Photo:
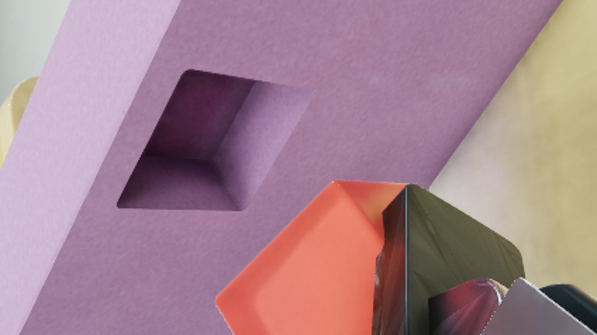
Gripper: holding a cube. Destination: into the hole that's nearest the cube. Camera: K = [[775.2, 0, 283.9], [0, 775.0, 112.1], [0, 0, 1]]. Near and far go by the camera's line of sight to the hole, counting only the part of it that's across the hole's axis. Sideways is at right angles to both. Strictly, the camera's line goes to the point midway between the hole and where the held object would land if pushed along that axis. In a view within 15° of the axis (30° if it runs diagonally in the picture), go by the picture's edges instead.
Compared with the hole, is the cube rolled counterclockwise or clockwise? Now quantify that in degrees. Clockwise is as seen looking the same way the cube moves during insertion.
clockwise, 10°
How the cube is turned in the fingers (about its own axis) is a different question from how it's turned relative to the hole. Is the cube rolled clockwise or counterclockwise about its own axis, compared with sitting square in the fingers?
clockwise
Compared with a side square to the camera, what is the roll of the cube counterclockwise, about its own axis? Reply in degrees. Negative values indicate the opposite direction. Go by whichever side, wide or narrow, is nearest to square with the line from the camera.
26
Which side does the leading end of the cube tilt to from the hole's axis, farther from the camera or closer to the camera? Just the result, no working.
closer
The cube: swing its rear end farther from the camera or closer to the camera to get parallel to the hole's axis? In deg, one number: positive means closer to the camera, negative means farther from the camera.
13
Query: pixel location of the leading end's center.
[318, 237]
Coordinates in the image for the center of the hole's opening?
[218, 147]
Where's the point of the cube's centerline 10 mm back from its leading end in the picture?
[352, 286]
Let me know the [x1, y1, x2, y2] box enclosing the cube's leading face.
[209, 175, 416, 300]
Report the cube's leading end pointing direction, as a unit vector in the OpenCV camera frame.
[-0.54, -0.72, 0.45]
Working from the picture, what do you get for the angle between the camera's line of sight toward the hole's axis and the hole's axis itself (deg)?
50°
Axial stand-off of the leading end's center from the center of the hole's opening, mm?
29 mm
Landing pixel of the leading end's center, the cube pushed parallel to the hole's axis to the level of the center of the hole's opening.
[241, 131]
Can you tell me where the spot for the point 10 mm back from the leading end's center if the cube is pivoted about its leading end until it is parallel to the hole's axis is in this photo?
[350, 281]
